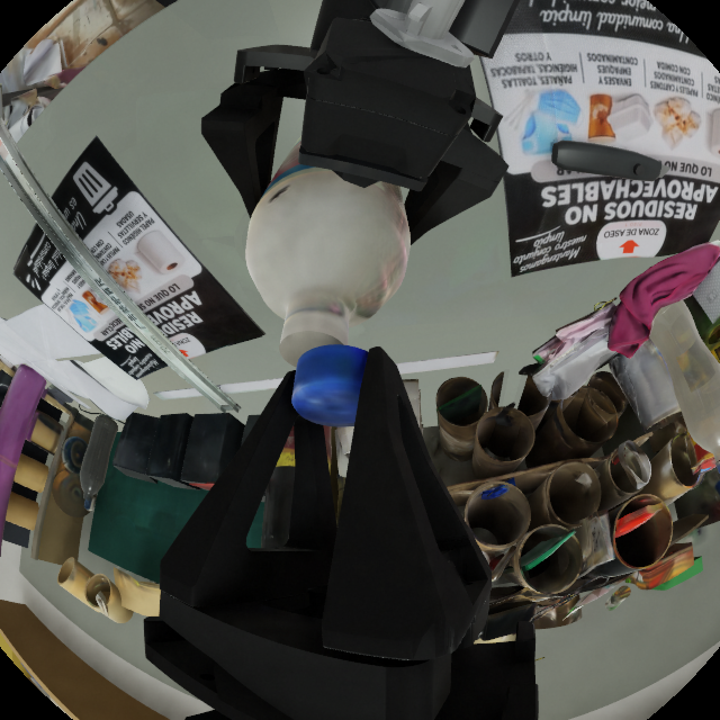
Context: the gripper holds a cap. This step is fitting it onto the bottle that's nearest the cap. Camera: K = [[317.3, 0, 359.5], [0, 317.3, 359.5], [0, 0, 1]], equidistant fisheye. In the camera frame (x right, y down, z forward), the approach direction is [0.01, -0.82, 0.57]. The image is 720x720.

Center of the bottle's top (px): (313, 353)
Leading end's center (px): (339, 369)
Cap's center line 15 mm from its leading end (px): (336, 411)
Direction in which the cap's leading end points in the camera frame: [0.02, -0.83, 0.55]
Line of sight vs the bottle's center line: 55°
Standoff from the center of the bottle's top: 8.0 mm
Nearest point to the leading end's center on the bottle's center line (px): (310, 372)
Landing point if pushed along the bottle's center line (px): (340, 350)

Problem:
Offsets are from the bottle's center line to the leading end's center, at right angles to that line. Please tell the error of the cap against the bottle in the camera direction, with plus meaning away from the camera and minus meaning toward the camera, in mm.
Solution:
-3.0 mm
